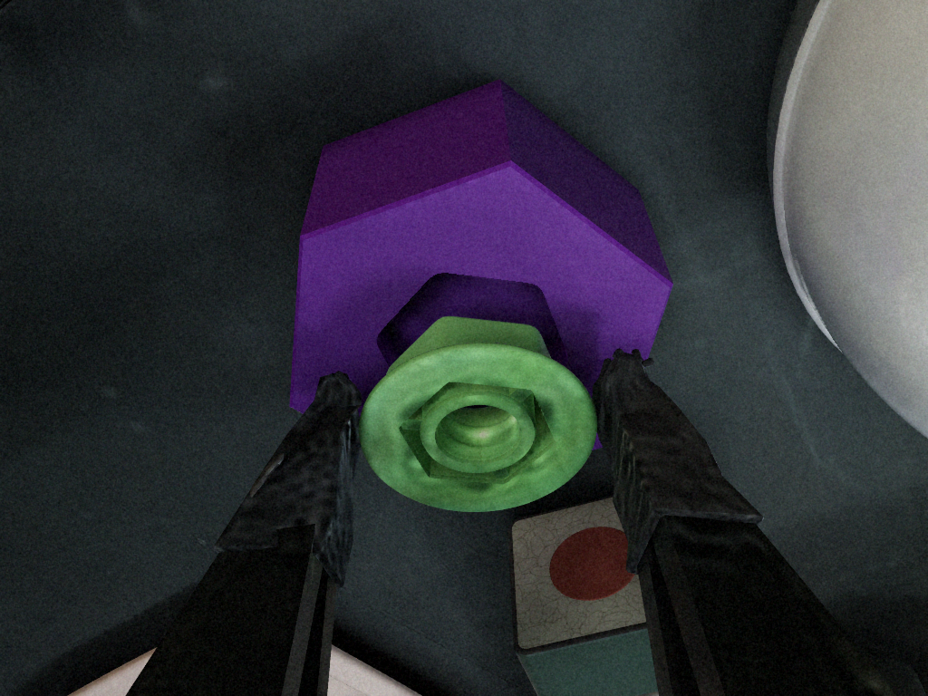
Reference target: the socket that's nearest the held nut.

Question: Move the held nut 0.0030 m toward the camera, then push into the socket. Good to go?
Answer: Not yet. Tilt the held nut's tail end 5° toward the camera, pivoting on its leading end. Then make that move, and push it straight in.
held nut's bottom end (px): (475, 377)
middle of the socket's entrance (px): (473, 350)
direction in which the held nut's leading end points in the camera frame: [-0.02, -0.66, 0.75]
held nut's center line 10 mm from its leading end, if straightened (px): (477, 419)
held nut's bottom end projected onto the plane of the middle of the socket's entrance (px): (475, 365)
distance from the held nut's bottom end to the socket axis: 0.0030 m
